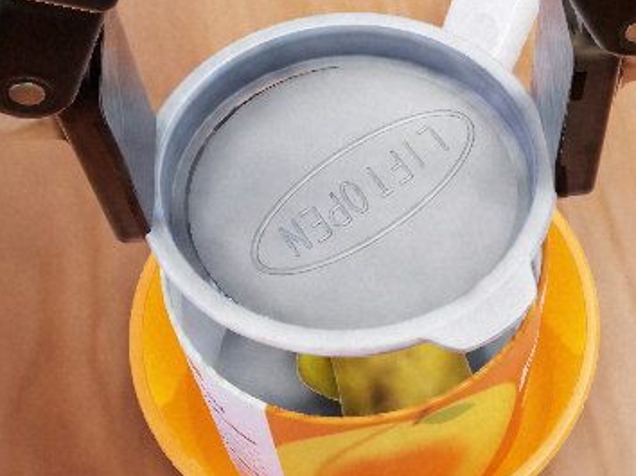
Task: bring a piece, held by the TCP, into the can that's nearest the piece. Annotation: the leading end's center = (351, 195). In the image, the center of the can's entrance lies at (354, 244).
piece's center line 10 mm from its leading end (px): (347, 159)
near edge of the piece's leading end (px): (370, 359)
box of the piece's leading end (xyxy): [169, 58, 535, 360]
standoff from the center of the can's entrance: 5.0 mm
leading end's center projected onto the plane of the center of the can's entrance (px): (353, 212)

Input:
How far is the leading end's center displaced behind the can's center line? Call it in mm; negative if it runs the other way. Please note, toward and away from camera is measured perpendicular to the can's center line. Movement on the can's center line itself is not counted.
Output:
+6.4

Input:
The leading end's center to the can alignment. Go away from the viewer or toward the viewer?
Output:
toward
